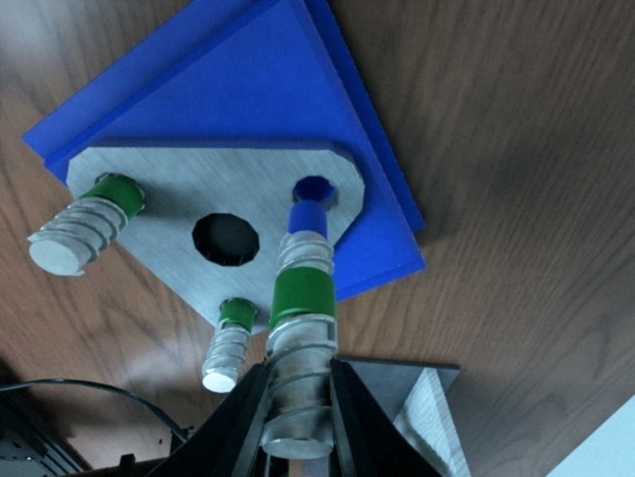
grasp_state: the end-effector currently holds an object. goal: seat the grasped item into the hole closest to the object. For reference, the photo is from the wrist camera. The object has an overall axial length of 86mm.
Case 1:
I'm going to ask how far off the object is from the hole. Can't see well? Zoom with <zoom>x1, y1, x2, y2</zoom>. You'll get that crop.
<zoom>220, 110, 440, 330</zoom>
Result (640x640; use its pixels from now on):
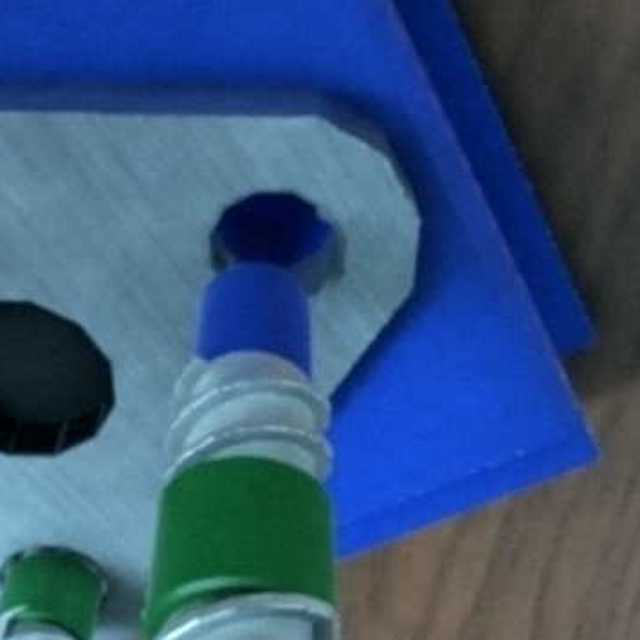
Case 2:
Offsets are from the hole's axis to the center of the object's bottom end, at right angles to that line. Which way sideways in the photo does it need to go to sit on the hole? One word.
right
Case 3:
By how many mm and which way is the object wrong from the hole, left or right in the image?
2.6 mm left
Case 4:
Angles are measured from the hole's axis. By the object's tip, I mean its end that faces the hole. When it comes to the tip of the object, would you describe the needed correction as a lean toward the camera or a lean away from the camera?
Away
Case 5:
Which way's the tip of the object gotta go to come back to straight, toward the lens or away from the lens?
Away
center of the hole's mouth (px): [273, 255]
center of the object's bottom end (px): [255, 296]
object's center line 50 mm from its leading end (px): [242, 596]
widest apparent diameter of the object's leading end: 99 px
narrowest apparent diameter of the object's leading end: 77 px
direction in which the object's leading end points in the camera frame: [0.01, -0.69, 0.73]
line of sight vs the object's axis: 39 degrees
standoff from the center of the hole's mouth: 1.79 cm
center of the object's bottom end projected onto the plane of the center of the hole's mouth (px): [258, 238]
